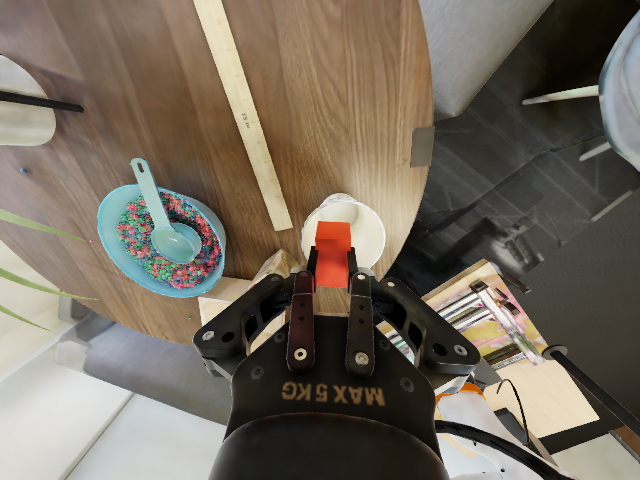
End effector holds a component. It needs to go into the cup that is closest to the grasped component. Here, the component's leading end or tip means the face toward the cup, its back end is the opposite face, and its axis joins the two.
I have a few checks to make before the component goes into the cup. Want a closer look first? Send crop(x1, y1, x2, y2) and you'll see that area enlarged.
crop(220, 100, 400, 280)
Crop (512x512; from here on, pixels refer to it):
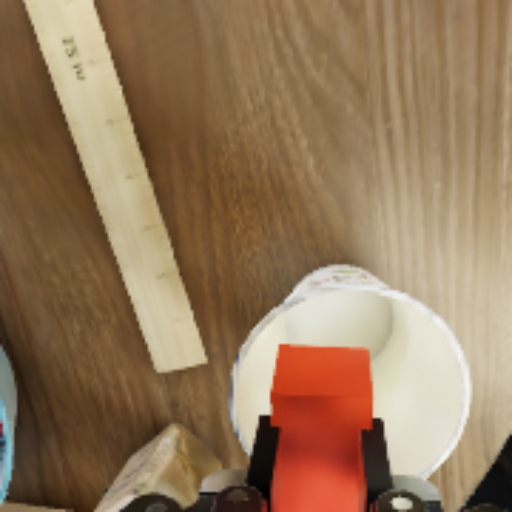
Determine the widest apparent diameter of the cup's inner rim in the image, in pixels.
228
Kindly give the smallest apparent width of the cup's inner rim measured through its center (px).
206
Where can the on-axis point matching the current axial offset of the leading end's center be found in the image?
(349, 414)
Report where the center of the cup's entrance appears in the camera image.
(348, 403)
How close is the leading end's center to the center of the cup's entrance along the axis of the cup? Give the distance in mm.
Hard to tell from this far: roughly 0 to 14 mm. A closer look would help.
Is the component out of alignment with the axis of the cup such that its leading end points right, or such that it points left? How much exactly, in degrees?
1.9° right
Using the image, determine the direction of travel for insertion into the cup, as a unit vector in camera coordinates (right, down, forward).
[0.06, -0.40, 0.91]
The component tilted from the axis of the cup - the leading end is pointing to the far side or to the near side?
near side
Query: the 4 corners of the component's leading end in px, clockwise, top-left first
(278, 343), (369, 344), (360, 476), (282, 474)
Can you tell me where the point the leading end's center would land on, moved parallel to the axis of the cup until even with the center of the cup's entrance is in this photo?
(322, 404)
